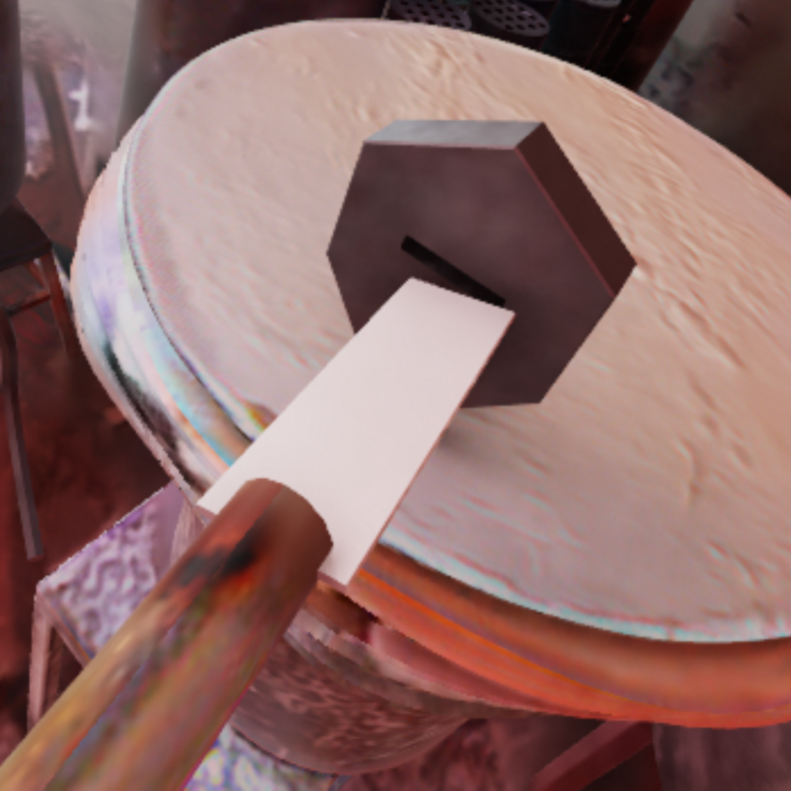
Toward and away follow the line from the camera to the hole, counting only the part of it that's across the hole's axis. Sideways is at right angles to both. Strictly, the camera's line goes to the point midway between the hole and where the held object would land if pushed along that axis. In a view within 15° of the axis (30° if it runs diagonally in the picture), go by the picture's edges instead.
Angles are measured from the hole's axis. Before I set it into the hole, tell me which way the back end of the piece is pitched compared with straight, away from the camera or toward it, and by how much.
Toward the camera by 7°

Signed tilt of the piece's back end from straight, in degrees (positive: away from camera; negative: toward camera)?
-7°

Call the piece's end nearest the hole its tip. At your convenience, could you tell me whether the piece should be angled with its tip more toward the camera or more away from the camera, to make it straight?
Toward

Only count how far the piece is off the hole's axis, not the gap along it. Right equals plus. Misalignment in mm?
6 mm

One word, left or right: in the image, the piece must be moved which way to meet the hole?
left

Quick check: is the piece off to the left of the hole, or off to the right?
It's off to the right.

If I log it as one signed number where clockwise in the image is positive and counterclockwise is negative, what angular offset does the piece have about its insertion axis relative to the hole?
-15°

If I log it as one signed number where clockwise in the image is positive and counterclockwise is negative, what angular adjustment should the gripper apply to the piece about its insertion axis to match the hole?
15°

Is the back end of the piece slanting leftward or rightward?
It slants rightward.

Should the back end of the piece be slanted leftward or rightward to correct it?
It should be slanted leftward.

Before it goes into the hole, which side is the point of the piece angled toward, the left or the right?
It's angled toward the left.
